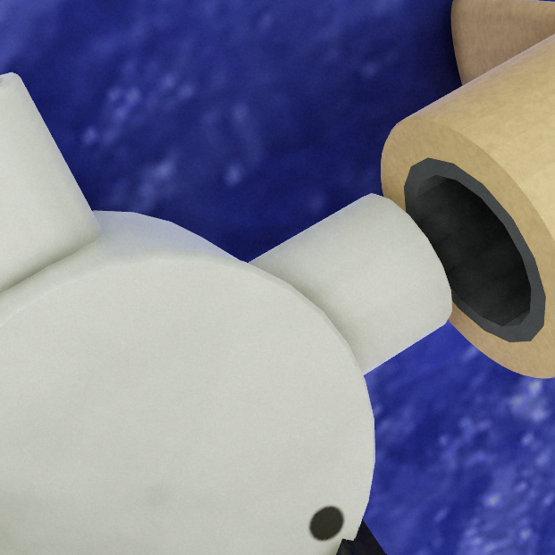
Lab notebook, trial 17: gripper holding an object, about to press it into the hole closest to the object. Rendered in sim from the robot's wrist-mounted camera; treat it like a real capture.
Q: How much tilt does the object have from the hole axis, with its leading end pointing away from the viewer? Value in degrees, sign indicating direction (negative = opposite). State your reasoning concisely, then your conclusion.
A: If it were straight, the object would be seen about 67° from end-on
It's seen about 69° from end-on
Its rear end leans 69 - 67 = 2° away from the viewer, so its leading end points toward the viewer
Answer: -2
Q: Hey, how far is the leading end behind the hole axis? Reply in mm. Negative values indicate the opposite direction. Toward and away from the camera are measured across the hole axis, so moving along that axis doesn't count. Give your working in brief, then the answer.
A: Leading end at (405, 258), hole at (469, 252)
Gap along the axis ≈ 3.1 mm
Pushed straight in, it lands at (420, 249)
Its miss has a component of 39.6 px away from the viewer
Scale that way ≈ 2.8 px/mm
Offset = 39.6 / 2.8 = 14.1 mm
Answer: 14.1
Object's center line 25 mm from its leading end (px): (277, 335)
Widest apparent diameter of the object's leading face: 149 px
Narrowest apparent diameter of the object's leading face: 56 px
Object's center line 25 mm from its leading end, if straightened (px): (278, 334)
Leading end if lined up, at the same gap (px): (453, 262)
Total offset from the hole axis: 14.8 mm
